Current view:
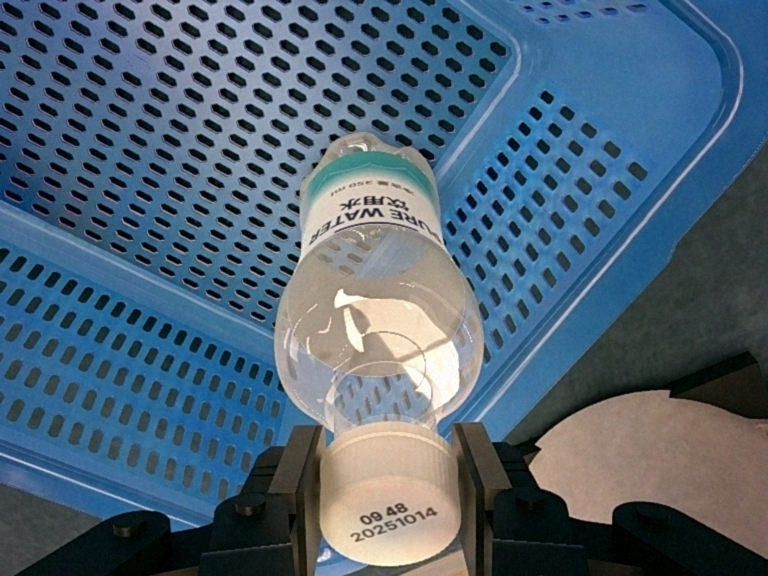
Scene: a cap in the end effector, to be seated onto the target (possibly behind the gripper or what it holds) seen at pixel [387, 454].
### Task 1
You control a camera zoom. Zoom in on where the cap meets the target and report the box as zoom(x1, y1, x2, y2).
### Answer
zoom(290, 360, 490, 560)
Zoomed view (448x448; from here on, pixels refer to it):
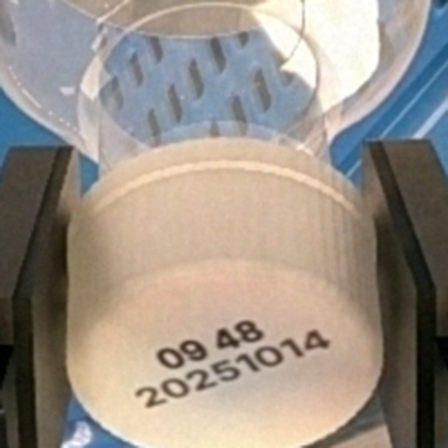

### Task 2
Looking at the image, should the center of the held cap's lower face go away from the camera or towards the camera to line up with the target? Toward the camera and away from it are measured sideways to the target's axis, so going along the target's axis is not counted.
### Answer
Away

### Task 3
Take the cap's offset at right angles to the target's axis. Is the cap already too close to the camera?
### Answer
Yes

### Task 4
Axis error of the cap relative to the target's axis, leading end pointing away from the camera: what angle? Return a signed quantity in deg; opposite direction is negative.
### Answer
-4

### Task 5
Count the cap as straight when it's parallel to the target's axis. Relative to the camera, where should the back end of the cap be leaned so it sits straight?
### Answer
Toward the camera

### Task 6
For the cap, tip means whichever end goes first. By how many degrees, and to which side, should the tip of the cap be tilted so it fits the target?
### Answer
2° to the left

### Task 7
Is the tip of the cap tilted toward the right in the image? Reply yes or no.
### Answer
yes

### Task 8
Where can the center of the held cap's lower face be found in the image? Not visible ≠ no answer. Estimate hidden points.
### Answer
[221, 244]

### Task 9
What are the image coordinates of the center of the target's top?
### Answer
[217, 212]

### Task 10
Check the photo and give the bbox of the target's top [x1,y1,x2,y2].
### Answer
[97, 120, 335, 297]

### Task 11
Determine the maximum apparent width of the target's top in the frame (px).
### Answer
240 px

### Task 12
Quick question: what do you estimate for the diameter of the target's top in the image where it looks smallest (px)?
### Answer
176 px

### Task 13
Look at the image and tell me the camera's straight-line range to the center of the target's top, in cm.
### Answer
15.9 cm

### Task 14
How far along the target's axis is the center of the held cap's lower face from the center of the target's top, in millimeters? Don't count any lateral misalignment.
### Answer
6.9 mm

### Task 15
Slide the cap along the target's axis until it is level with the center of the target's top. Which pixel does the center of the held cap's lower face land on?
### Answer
[217, 194]
